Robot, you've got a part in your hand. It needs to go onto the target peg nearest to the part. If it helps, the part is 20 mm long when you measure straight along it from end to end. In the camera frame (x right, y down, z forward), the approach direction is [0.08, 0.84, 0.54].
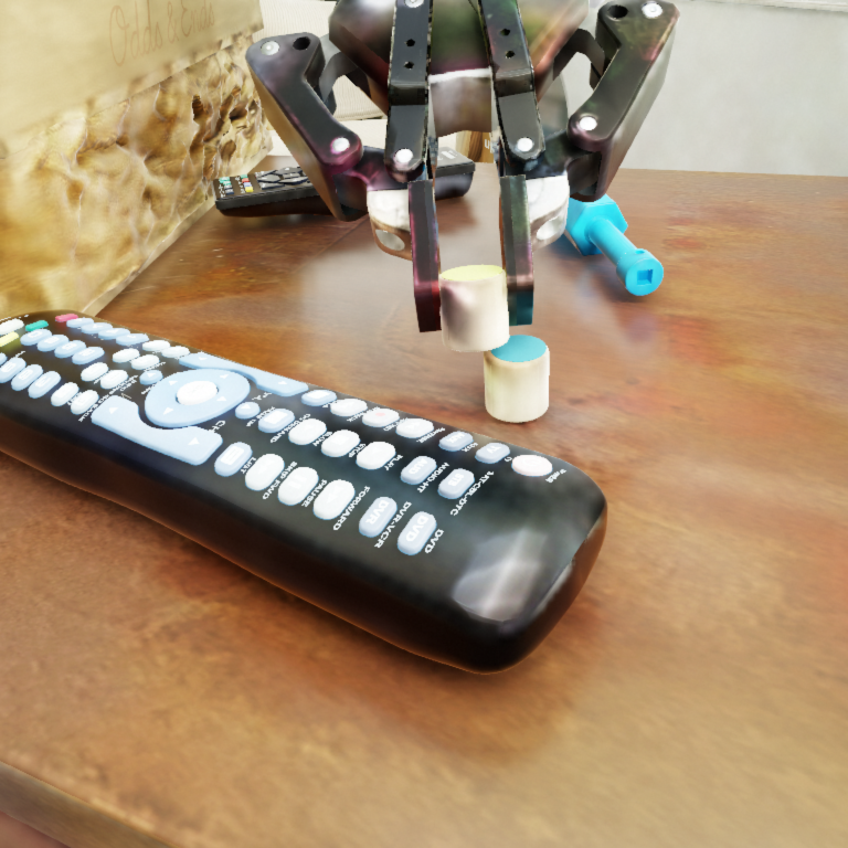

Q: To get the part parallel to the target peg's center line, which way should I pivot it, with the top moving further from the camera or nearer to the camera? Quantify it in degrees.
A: 8 degrees nearer

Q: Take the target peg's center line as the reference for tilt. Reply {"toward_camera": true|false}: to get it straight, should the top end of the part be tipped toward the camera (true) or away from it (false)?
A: {"toward_camera": true}

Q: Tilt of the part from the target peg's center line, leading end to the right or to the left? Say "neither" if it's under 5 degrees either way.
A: neither

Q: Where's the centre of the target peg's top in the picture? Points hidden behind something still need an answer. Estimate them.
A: (515, 348)

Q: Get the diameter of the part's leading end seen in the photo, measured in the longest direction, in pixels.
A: 67

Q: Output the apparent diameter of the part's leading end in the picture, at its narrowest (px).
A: 22

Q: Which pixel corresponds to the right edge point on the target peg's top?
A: (549, 347)

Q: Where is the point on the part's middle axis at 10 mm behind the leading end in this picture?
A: (473, 306)

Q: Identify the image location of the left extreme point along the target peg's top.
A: (483, 350)

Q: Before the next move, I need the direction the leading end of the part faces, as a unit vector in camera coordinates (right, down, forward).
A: [0.09, 0.90, 0.42]

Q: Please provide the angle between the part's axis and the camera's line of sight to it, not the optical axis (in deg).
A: 71

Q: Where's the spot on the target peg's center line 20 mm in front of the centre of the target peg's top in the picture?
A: (514, 281)

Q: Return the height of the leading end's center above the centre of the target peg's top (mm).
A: 2.5

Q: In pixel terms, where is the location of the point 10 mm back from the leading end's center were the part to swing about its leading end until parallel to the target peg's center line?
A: (474, 308)

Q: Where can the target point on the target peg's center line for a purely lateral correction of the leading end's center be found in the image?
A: (515, 340)

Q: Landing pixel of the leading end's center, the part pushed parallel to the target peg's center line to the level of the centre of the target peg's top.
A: (476, 349)
